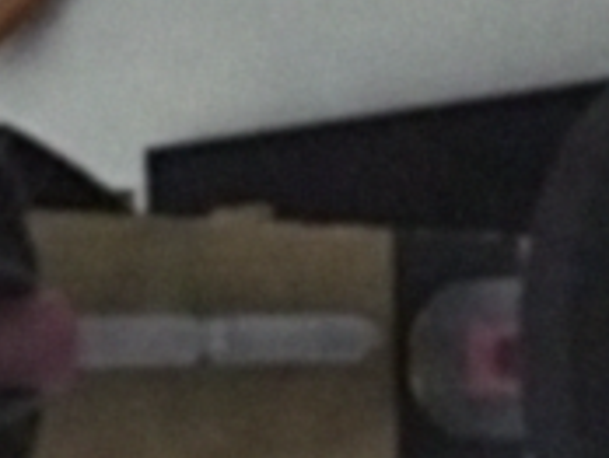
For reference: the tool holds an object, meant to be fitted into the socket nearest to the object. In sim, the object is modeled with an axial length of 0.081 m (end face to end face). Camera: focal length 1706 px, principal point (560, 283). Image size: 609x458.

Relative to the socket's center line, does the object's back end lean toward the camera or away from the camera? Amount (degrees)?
toward, 1°
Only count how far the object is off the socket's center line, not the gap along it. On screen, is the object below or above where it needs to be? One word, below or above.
above
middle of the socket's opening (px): (508, 358)
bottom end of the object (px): (373, 337)
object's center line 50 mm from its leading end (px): (85, 341)
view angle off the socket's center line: 40°
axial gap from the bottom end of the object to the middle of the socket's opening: 31.1 mm
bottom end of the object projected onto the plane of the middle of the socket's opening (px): (511, 334)
